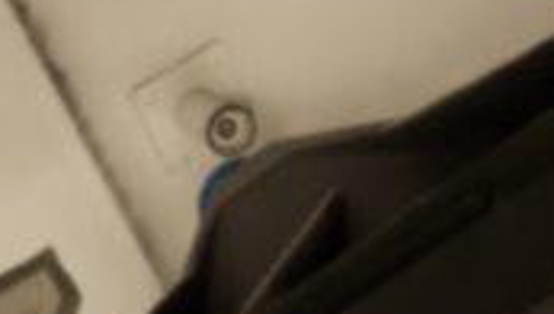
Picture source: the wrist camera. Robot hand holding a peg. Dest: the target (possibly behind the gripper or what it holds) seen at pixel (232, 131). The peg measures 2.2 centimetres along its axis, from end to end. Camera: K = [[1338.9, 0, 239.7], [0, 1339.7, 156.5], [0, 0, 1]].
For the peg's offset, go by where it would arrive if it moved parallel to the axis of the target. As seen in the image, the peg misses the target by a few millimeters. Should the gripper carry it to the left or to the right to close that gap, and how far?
To the right, 3.9 mm

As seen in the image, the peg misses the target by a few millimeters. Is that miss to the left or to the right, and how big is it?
To the left, 3.9 mm

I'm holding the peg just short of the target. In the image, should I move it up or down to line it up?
up

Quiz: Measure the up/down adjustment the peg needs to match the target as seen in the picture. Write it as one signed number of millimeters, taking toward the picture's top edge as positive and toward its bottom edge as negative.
+7.5 mm

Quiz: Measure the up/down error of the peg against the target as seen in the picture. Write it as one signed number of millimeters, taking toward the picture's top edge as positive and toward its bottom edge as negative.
-7.5 mm
